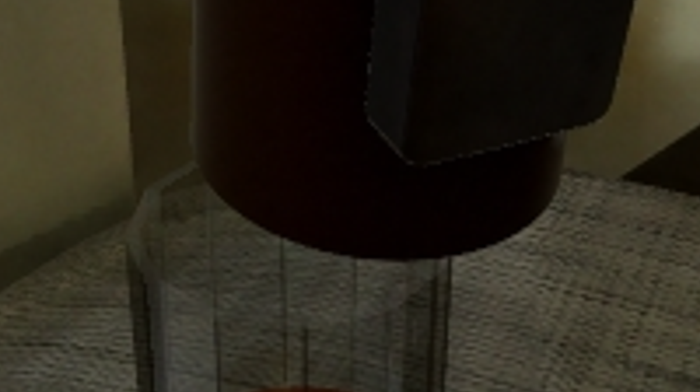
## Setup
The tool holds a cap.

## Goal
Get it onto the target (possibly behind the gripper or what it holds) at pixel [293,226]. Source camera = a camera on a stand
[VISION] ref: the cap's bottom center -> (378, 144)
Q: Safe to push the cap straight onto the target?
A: No. Tilt the cap's top 4° left and 3° to the far side, pivoting on its bottom. Shift the cap 8.6 mm left and 9.2 mm to the near side. Then push it straight on.
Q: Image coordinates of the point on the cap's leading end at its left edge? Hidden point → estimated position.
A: (190, 131)
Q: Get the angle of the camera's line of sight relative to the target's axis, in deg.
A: 55°
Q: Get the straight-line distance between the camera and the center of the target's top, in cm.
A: 15.5 cm
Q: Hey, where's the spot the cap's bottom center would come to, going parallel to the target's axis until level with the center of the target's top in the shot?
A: (377, 176)
